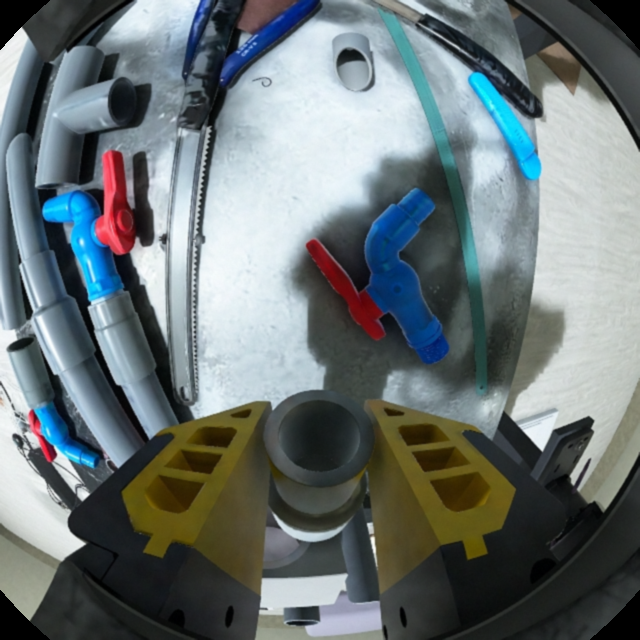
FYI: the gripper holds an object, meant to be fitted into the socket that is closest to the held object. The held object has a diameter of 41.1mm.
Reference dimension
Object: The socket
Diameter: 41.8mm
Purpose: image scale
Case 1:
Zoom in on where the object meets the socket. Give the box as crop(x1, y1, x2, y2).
crop(120, 290, 470, 640)
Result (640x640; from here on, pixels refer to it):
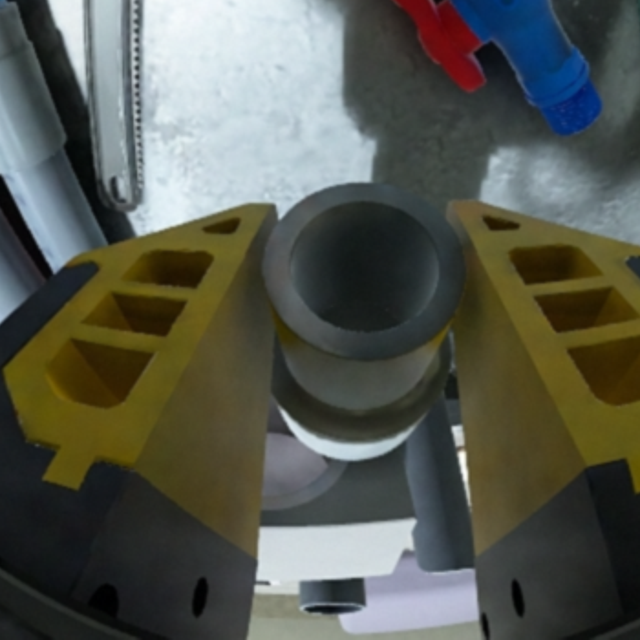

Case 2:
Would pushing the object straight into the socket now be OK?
No. Swing the object's rear end 3° to the right and 22° away from the viewer, pivoting on its leading end. Move the object 25.0 mm to the left and 9.3 mm toward the viewer. Then slide it straight in.
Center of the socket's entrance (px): (262, 433)
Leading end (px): (351, 392)
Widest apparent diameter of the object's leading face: 145 px
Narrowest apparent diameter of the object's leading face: 131 px
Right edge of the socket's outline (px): (337, 435)
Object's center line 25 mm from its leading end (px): (354, 369)
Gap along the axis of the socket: 10.1 mm
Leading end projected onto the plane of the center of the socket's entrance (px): (349, 410)
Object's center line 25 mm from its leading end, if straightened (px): (357, 338)
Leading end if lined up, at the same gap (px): (260, 415)
